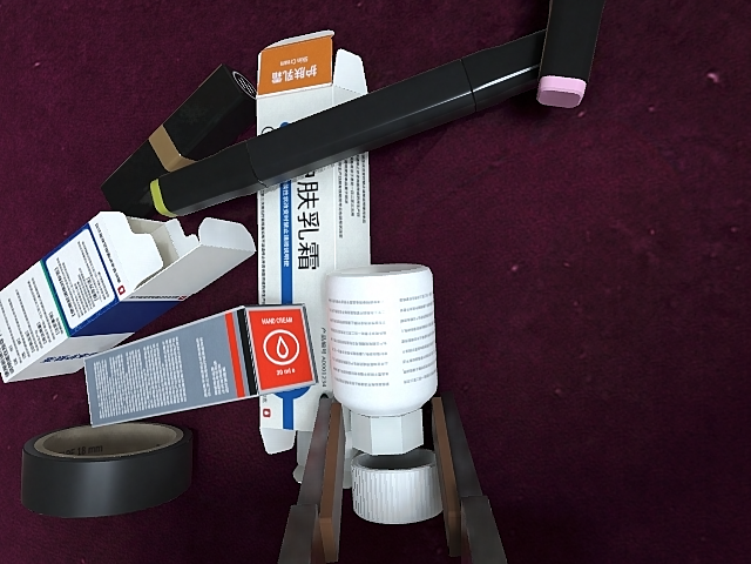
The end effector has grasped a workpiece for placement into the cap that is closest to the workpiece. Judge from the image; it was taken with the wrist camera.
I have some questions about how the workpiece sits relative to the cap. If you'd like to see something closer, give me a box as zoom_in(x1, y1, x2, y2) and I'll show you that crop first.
zoom_in(230, 214, 580, 564)
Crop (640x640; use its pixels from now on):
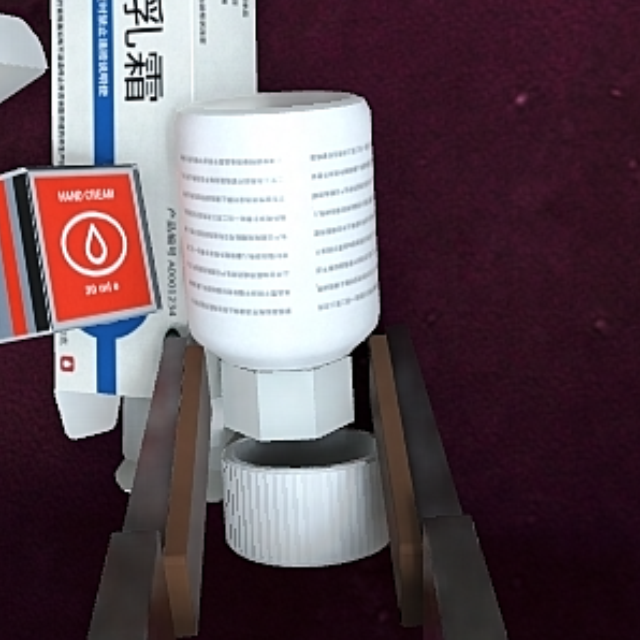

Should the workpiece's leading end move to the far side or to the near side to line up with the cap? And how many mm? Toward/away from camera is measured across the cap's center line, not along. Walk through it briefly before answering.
Leading end at (289, 413), cap at (305, 447)
Gap along the axis ≈ 5.4 mm
Pushed straight in, it lands at (291, 444)
Its miss has a component of 3.2 px to the far side
Scale that way ≈ 1.49 px/mm
Offset = 3.2 / 1.49 = 2.1 mm
=> 2.1 mm to the near side

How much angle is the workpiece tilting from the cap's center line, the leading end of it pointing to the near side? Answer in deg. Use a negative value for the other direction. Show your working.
If it were straight, the workpiece would be seen about 77° from end-on
It's seen about 68° from end-on
Its rear end leans 77 - 68 = 9° to the near side, so its leading end points to the far side
=> -9

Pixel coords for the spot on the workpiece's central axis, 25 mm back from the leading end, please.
(281, 274)

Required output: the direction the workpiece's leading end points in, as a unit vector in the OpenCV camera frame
[0.06, 0.99, 0.11]

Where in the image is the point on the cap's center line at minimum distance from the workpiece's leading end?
(303, 415)
